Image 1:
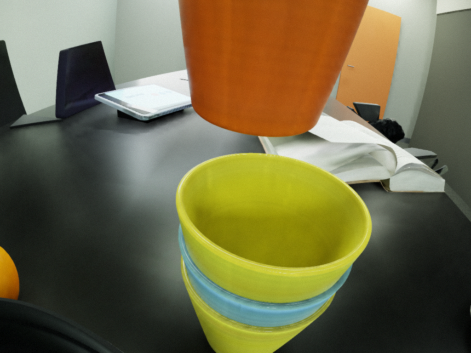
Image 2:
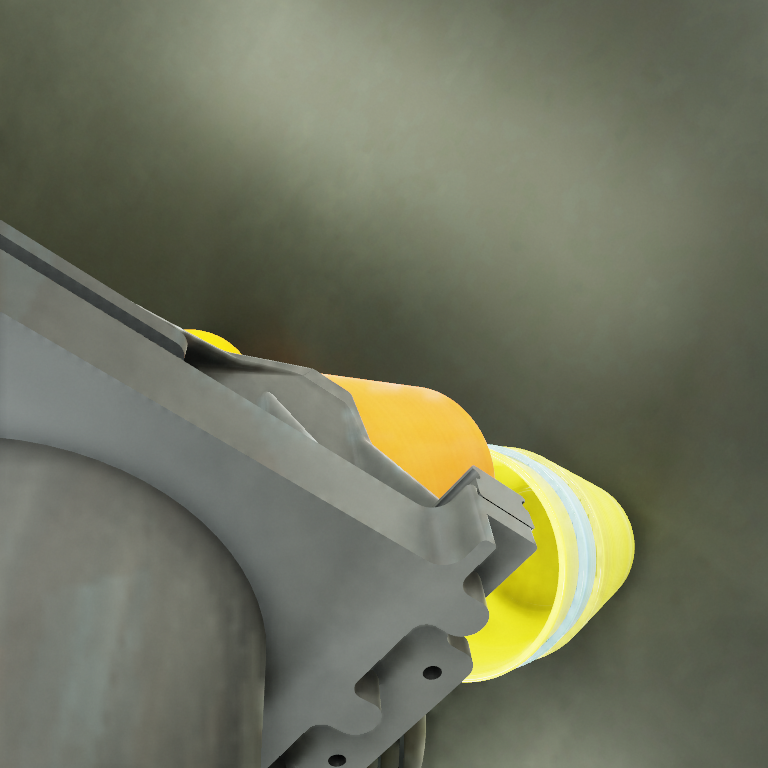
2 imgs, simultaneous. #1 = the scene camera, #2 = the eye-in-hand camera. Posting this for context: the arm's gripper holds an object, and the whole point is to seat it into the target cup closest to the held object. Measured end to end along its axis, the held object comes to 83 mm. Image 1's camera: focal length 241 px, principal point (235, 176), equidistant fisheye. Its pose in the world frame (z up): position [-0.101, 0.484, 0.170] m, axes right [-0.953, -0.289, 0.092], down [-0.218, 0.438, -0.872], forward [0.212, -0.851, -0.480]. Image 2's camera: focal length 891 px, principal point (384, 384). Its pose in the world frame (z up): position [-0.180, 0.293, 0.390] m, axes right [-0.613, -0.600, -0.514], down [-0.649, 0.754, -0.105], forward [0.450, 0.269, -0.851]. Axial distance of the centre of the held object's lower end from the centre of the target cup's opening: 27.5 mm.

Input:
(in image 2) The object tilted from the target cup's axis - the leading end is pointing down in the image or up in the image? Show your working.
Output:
Leading end at (418, 475)
10 mm back along its center line: (400, 480)
If it were straight, that would be at (402, 474)
The difference has a component of 5.5 px down in the image
At about 3.38 px/mm, that's 5.5 / 3.38 = 1.6 mm
Its rear end leans asin(1.6 / 10) = 9° that way, so its leading end points up in the image
So: up

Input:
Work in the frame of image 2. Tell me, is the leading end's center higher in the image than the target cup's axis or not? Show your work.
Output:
Leading end at (418, 475), target cup at (452, 560)
Gap along the axis ≈ 27.5 mm
Pushed straight in, it lands at (458, 476)
Its miss has a component of 83.4 px up in the image
Scale that way ≈ 3.05 px/mm
Offset = 83.4 / 3.05 = 27.3 mm
So: yes

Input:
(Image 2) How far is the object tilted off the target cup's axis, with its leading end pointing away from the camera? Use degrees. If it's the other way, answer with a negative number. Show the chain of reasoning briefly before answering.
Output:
If it were straight, the object would be seen about 29° from end-on
It's seen about 35° from end-on
Its rear end leans 35 - 29 = 6° farther from the camera, so its leading end points closer to the camera
So: -6

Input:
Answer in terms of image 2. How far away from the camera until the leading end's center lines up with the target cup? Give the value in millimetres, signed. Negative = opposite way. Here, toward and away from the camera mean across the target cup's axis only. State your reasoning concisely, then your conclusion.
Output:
Image 2: leading end at (418, 475), target cup at (452, 560)
Image 1: leading end at (255, 106), target cup at (278, 194)
Let g be the gap along the axis, d the offset away from image 2's camera, and s the offset downward in image 2
s ≈ -27.4 mm
In image 2 it looks 6.4 mm out along the axis: 0.45 g + 0.89 d + 0.09 s = 6.4
In image 1 it looks 34.8 mm out along the axis: 0.85 g - 0.38 d - 0.36 s = 34.8
Solving: g = 27.6 mm, d = -4.0 mm
So: +4.0

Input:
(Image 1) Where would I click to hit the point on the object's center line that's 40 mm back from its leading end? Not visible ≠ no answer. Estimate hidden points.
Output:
(268, 14)

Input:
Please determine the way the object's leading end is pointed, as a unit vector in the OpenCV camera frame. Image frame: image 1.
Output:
[-0.09, 0.77, 0.64]

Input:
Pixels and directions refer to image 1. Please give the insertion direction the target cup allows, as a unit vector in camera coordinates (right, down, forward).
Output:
[-0.09, 0.87, 0.48]

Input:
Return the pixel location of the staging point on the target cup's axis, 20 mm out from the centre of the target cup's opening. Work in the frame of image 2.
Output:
(423, 564)

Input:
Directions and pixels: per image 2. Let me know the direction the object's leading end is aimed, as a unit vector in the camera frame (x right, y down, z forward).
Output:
[0.58, -0.07, 0.81]

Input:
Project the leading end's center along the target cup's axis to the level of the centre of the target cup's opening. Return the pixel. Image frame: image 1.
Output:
(248, 163)

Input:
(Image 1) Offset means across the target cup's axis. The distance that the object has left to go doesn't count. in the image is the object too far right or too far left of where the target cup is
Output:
too far left

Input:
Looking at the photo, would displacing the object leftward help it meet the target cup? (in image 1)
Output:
No
